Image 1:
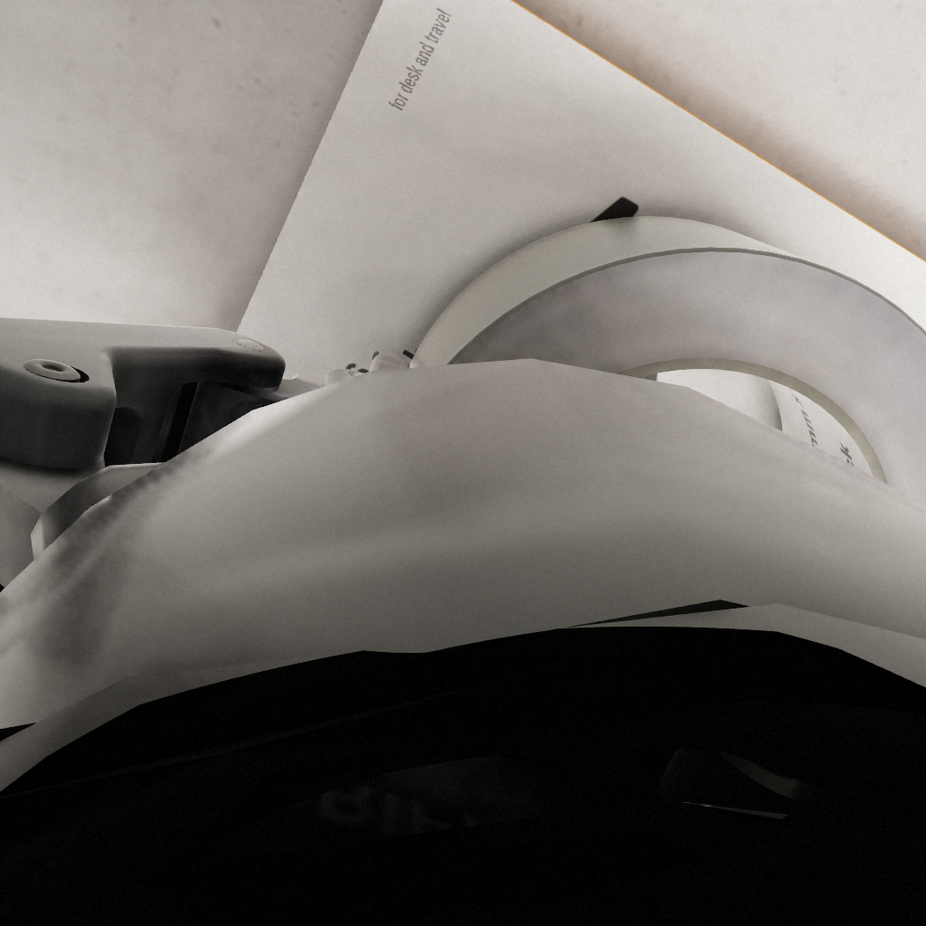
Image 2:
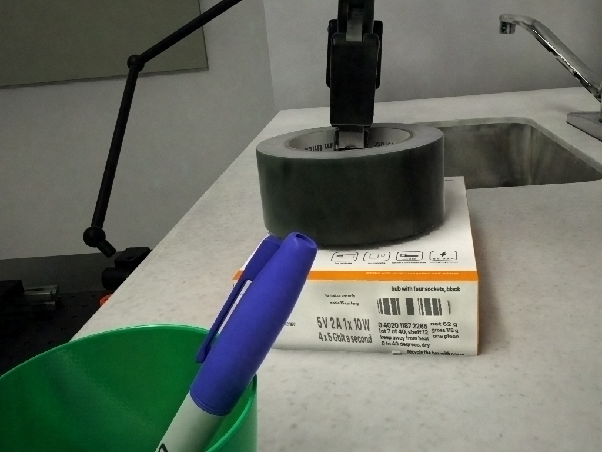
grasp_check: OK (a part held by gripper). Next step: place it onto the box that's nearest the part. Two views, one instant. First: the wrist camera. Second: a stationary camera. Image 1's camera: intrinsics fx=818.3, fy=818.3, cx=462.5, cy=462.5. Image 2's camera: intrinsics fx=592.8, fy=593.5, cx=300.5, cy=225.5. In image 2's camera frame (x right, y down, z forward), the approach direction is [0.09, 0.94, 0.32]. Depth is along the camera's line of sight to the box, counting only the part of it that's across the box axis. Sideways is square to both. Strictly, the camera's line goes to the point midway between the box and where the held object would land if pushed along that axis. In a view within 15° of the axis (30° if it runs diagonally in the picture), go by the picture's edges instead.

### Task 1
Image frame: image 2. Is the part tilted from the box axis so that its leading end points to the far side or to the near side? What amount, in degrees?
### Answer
1 degree to the near side
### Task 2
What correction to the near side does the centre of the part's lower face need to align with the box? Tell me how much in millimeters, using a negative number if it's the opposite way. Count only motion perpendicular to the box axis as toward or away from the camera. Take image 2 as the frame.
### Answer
0.7
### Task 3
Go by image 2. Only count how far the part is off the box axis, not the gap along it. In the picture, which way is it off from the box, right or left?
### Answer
left
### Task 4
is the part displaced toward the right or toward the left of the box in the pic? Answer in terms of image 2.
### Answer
toward the left
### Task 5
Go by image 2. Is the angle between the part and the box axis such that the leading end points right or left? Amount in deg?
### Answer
0 degrees
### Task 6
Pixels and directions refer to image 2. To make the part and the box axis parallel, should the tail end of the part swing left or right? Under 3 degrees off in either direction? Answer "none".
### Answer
none
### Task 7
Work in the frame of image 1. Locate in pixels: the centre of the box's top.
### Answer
(645,420)
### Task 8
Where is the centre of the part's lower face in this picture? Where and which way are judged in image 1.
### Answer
(626,463)
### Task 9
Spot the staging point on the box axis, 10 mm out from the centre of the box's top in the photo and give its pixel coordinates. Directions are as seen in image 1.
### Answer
(655,435)
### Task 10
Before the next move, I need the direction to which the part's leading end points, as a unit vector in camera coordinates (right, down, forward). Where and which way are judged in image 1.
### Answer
[-0.01, -0.38, 0.92]
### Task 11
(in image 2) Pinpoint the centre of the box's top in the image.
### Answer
(370,217)
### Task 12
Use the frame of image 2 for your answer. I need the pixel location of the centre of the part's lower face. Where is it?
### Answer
(352,213)
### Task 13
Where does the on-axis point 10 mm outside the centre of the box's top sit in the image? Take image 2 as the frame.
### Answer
(369,203)
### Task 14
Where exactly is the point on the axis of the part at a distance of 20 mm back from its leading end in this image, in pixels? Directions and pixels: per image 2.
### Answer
(351,184)
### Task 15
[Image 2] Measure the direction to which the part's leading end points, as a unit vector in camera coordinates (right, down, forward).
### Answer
[0.09, 0.95, 0.31]
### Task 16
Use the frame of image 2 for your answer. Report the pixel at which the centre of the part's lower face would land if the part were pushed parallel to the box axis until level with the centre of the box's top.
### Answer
(353,218)
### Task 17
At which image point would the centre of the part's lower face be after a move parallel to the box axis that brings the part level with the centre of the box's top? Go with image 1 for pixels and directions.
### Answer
(624,458)
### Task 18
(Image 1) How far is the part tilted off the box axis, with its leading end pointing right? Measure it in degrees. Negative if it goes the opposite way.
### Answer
0
